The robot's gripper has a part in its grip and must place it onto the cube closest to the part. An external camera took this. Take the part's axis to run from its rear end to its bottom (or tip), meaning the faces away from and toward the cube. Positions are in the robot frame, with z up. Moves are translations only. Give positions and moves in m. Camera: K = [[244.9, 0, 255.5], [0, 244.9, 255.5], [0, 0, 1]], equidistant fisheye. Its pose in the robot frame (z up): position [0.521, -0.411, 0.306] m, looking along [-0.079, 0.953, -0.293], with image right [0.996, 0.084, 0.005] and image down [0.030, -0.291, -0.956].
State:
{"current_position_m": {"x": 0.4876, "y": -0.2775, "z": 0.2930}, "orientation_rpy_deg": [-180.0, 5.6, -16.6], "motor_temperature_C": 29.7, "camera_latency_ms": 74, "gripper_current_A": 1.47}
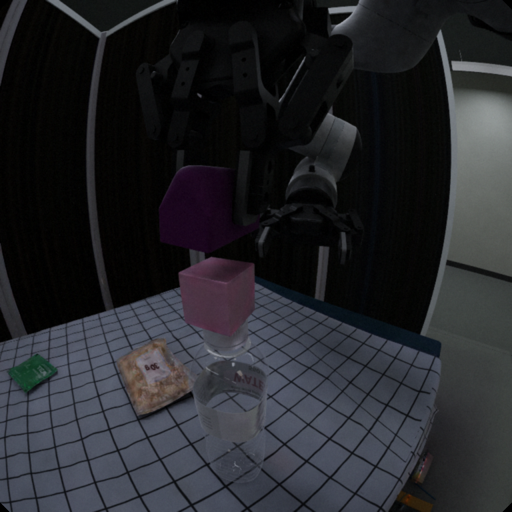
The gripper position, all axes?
{"x": 0.4876, "y": -0.2775, "z": 0.2930}
